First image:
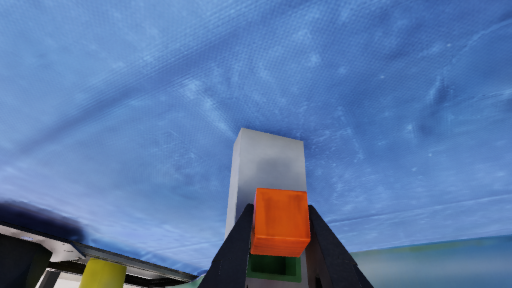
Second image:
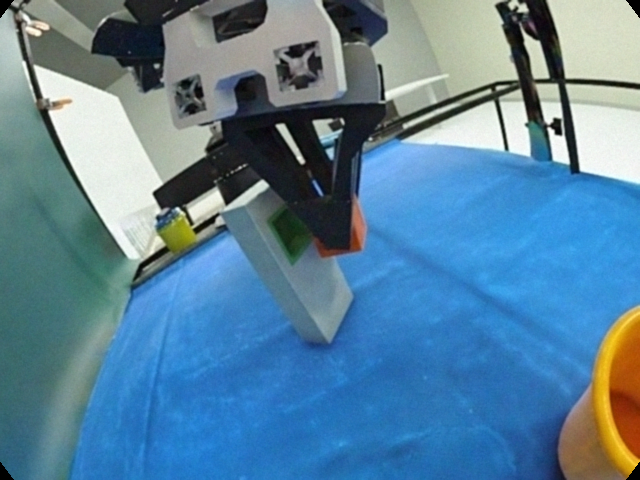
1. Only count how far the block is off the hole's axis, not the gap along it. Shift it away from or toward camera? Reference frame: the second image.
Toward
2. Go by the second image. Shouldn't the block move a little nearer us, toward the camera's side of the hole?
Yes
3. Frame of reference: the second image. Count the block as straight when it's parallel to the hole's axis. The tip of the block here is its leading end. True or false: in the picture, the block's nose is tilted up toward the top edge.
False
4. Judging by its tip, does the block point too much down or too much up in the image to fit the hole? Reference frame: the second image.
down
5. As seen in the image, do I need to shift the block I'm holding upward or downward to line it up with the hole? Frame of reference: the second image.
upward
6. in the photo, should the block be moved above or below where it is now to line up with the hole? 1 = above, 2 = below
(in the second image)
1
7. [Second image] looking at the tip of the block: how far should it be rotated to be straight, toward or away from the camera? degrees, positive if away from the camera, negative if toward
+13°
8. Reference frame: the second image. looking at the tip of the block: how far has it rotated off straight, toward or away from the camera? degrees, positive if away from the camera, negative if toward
-13°
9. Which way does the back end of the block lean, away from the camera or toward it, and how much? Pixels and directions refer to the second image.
Away from the camera, 13 degrees.
